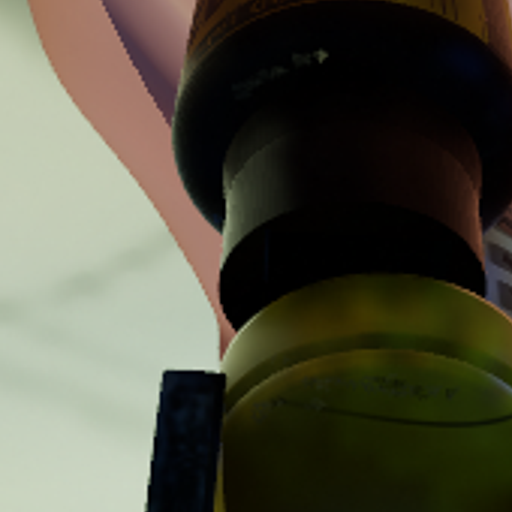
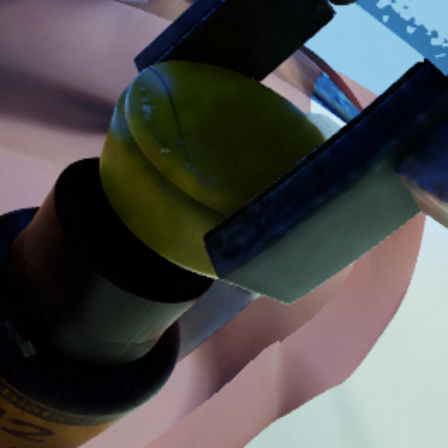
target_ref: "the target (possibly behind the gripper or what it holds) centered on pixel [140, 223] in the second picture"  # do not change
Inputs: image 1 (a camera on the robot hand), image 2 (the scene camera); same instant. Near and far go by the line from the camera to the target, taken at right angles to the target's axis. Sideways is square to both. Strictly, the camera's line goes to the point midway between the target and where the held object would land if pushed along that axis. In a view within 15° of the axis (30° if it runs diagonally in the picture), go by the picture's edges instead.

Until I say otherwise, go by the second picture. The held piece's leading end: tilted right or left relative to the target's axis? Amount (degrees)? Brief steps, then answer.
Leading end at (207, 188)
10 mm back along its center line: (232, 146)
If it were straight, that would be at (240, 147)
The difference has a component of 7.8 px left
At about 5.9 px/mm, that's 7.8 / 5.9 = 1.3 mm
Its tail end leans asin(1.3 / 10) = 7° that way, so its leading end points right
So: Right, 7°

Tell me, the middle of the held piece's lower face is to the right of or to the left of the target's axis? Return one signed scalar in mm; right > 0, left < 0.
+5.1

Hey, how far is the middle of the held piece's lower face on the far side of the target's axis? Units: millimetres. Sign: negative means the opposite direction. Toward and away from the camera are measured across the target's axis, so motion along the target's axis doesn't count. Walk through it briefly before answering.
The second picture: leading end at (207, 188), target at (140, 223)
The first picture: leading end at (380, 404), target at (352, 296)
Let g be the gap along the axis, d the offset away from the second picture's camera, and s the offset to the right in the second picture
s ≈ 5.1 mm
In the second picture it looks 12.3 mm out along the axis: 0.81 g + 0.59 d - 0.02 s = 12.3
In the first picture it looks 3.4 mm across the axis (right is positive): 0.69 d - 0.73 s = 3.4
Solving: g = 7.8 mm, d = 10.3 mm
So: +10.3

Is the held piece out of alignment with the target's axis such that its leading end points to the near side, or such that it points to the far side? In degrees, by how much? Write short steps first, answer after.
If it were straight, the held piece would be seen about 62° from end-on
It's seen about 53° from end-on
Its tail end leans 62 - 53 = 9° to the near side, so its leading end points to the far side
So: Far side, 9°

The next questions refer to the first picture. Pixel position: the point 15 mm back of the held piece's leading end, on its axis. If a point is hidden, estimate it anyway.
(381, 498)

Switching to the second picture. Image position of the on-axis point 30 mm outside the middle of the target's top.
(246, 85)

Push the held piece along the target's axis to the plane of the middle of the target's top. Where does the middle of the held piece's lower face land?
(184, 216)

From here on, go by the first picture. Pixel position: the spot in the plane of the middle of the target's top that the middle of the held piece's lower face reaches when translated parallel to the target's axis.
(379, 353)
